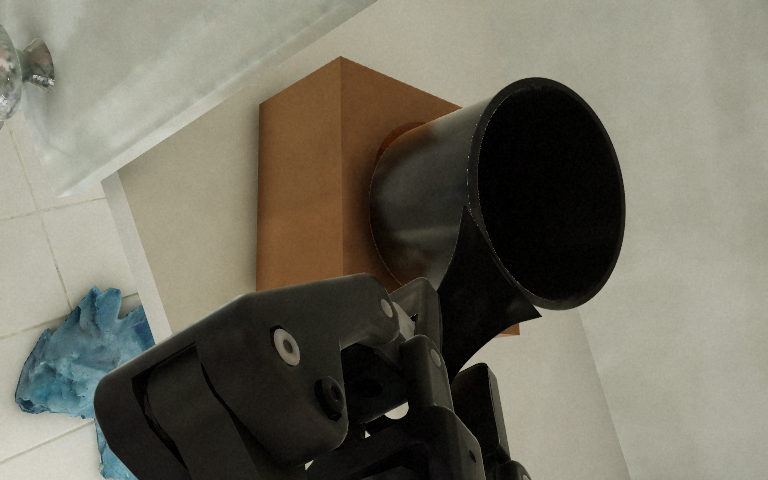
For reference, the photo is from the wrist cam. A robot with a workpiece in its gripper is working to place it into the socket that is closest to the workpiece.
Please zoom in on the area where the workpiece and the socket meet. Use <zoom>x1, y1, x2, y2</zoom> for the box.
<zoom>220, 80, 620, 480</zoom>
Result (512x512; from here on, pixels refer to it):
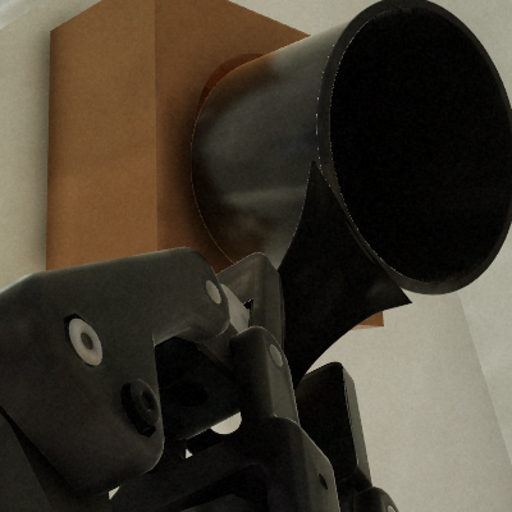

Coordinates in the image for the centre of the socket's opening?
(277, 161)

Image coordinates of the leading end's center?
(277, 172)

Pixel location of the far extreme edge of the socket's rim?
(340, 143)

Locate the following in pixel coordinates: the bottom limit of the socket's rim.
(309, 269)

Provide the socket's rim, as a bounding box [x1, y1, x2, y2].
[194, 53, 346, 273]

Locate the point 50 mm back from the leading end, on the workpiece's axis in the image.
(399, 149)

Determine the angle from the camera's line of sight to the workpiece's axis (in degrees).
41°

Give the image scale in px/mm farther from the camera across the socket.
2.0

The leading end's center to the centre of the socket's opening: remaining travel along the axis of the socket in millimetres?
7 mm

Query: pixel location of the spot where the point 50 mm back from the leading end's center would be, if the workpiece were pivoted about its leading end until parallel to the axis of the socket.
(412, 132)

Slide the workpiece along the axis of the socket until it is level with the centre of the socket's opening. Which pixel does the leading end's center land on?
(261, 177)

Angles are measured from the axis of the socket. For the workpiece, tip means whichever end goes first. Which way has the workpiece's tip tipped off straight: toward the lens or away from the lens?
Away from the lens, by 9°.

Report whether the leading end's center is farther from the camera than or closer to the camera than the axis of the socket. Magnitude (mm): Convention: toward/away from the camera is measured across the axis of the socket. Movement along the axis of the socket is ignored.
Closer, 10 mm

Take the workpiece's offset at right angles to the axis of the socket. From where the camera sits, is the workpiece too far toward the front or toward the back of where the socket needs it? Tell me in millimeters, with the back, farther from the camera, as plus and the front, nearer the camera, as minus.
-10 mm

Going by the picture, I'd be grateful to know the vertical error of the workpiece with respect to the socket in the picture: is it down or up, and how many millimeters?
Down, 3 mm

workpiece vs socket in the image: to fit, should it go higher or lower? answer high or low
high

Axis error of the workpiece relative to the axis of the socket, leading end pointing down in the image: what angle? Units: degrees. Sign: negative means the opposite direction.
-4

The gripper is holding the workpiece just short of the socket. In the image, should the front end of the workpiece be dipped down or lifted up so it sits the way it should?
down
